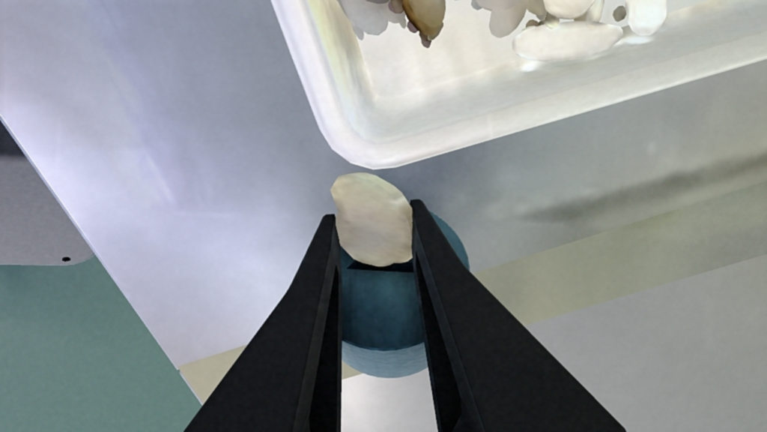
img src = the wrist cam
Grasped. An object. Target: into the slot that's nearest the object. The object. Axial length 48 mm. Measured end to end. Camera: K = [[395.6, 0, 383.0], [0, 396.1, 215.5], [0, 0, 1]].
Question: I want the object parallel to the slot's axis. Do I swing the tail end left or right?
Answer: Right
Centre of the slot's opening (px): (385, 266)
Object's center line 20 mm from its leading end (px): (375, 233)
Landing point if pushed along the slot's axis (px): (385, 266)
